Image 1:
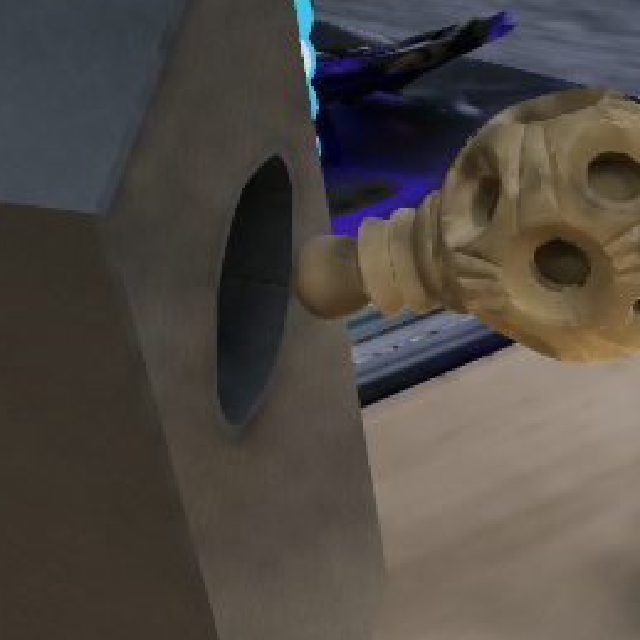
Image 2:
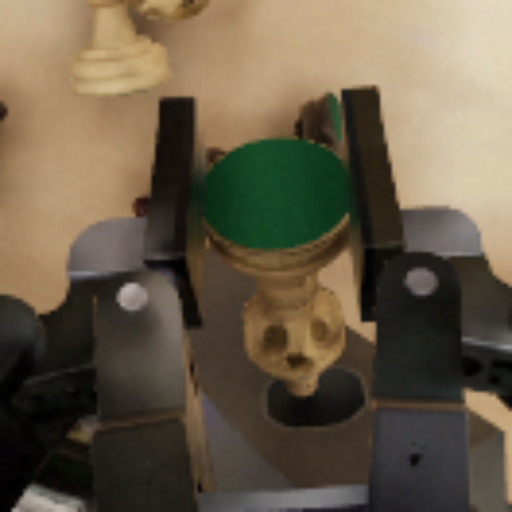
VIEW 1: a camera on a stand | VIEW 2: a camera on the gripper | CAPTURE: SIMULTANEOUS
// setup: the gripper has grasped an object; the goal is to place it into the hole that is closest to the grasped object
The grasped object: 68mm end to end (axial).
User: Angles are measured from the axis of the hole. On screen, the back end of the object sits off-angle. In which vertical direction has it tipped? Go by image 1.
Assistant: Up
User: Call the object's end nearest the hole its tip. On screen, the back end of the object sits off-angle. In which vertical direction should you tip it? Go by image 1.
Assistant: Down
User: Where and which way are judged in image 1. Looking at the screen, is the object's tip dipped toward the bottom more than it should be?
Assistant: Yes
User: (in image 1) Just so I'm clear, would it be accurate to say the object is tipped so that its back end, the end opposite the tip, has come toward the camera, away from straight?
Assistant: Yes
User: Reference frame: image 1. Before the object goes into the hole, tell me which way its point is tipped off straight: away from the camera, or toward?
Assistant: Away
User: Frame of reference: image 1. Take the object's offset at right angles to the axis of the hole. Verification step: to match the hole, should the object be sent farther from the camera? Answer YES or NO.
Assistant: NO
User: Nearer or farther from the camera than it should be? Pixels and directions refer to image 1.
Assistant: farther
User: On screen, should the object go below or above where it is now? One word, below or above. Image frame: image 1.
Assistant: below
